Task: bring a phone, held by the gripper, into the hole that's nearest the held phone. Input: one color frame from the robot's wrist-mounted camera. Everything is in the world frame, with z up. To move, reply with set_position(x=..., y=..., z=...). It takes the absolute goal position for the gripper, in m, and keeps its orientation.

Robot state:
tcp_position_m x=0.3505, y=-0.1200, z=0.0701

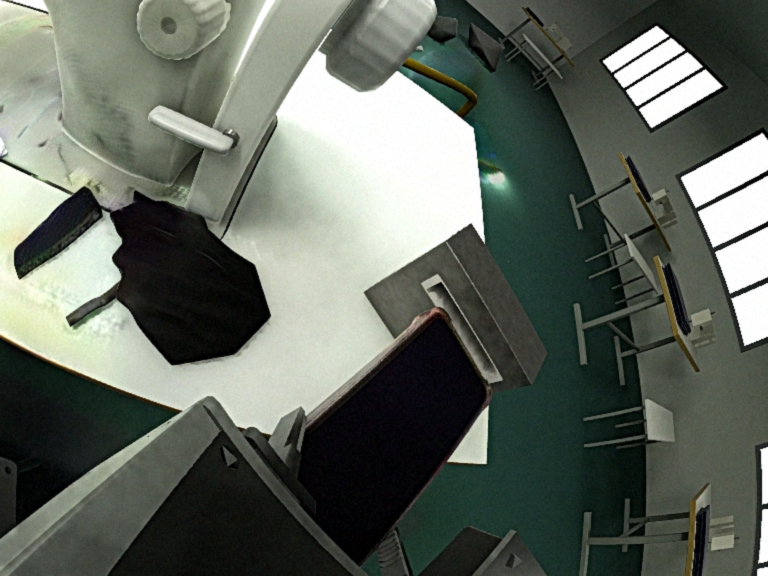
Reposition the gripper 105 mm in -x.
set_position(x=0.2455, y=-0.1200, z=0.0701)
